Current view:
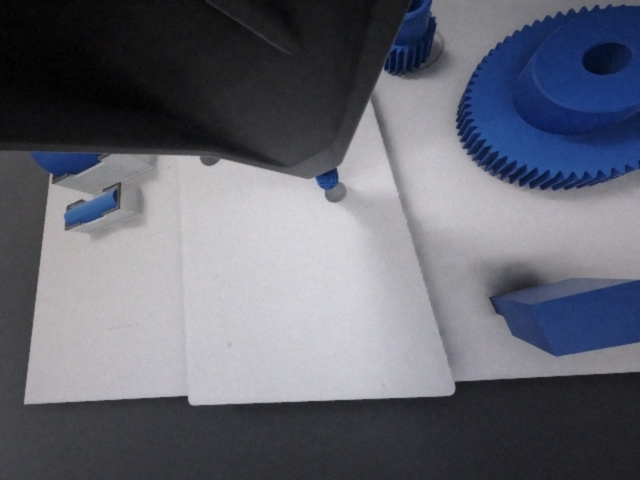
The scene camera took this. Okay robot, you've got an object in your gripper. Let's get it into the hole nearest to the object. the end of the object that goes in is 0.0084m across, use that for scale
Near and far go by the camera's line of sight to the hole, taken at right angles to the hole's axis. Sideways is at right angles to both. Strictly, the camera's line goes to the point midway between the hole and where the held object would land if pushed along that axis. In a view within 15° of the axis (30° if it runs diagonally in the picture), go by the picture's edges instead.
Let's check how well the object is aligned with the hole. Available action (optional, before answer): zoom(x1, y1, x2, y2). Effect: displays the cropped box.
zoom(300, 140, 400, 240)
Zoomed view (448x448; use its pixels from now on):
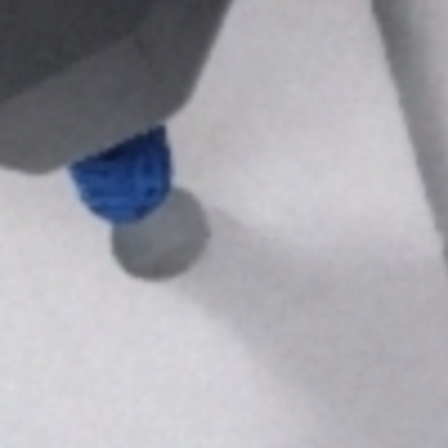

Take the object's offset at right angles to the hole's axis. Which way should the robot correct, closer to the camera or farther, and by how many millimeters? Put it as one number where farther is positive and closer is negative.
-3.0 mm

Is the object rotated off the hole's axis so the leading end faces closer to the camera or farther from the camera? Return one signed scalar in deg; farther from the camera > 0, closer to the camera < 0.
+3

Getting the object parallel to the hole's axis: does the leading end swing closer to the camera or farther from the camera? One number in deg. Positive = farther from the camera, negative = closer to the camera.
-3

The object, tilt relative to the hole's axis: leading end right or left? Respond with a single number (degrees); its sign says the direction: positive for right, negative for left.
-6

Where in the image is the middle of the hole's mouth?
[158, 232]

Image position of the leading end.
[125, 178]

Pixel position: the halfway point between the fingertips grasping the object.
[106, 15]

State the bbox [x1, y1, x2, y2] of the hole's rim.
[111, 185, 207, 280]

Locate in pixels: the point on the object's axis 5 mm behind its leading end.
[116, 150]

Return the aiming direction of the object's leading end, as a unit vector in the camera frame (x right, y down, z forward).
[0.18, 0.16, 0.97]

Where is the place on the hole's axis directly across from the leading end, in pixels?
[142, 204]

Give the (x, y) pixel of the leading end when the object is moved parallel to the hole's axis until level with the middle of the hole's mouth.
[142, 207]

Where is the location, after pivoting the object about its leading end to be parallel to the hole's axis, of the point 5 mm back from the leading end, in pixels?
[109, 151]
